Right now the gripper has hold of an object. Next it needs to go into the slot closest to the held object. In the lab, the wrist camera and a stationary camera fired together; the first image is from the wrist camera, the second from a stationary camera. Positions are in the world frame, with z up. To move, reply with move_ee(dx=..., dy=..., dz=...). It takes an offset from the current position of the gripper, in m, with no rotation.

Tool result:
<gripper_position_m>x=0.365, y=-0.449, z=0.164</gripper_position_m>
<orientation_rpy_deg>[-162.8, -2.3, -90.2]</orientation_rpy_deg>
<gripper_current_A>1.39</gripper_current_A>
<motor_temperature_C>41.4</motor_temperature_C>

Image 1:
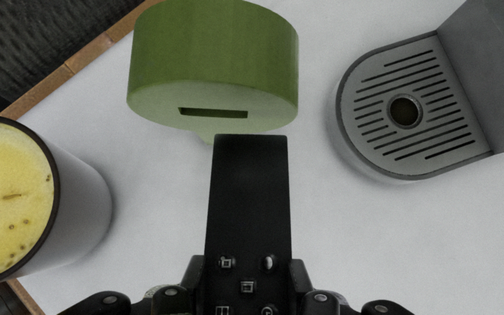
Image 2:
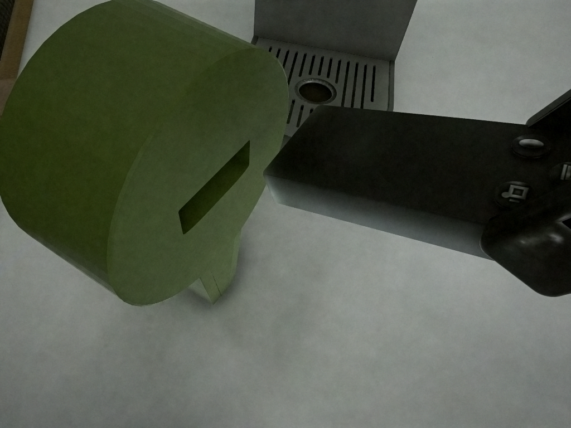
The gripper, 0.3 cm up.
move_ee(dx=0.000, dy=0.000, dz=0.003)

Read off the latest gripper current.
1.39 A
